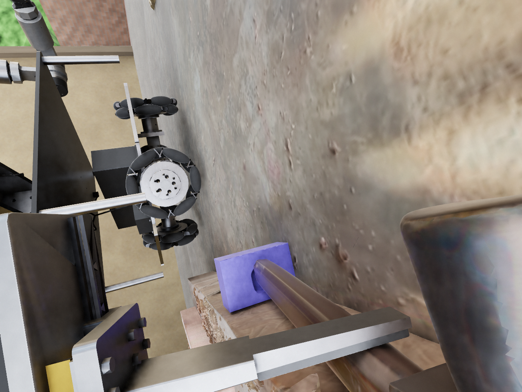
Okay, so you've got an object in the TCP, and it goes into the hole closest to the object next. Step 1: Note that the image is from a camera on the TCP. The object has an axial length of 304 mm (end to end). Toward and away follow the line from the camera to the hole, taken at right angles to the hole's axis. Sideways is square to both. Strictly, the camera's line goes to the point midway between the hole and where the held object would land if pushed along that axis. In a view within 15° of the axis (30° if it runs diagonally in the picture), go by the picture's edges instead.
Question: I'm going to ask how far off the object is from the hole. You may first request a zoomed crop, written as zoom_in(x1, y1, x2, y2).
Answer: zoom_in(230, 220, 340, 330)
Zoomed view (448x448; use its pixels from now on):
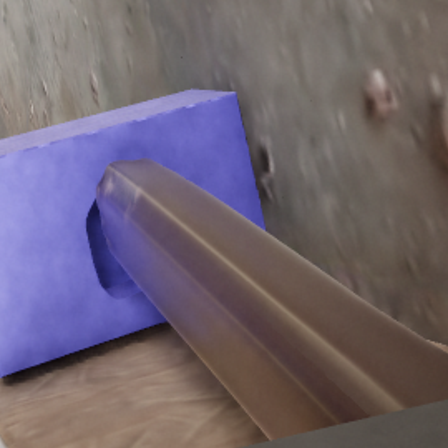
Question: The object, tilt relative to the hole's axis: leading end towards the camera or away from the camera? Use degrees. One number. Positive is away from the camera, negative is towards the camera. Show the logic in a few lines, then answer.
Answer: Leading end at (135,208)
50 mm back along its center line: (172,241)
If it were straight, that would be at (204,232)
The difference has a component of 26.9 px towards the camera
At about 3.79 px/mm, that's 26.9 / 3.79 = 7.1 mm
Its back end leans asin(7.1 / 50) = 8° that way, so its leading end points away from the camera
=> 8
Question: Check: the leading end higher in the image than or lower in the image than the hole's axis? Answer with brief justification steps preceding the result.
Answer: Leading end at (135,208), hole at (127,239)
Gap along the axis ≈ 2.1 mm
Pushed straight in, it lands at (133,207)
Its miss has a component of 32.0 px up in the image
Scale that way ≈ 3.62 px/mm
Offset = 32.0 / 3.62 = 8.8 mm
=> Higher
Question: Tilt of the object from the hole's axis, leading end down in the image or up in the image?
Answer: Up
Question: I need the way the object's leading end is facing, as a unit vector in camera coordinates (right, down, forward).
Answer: [-0.17, 0.09, 0.98]
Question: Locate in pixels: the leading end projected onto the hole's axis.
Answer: (130,240)
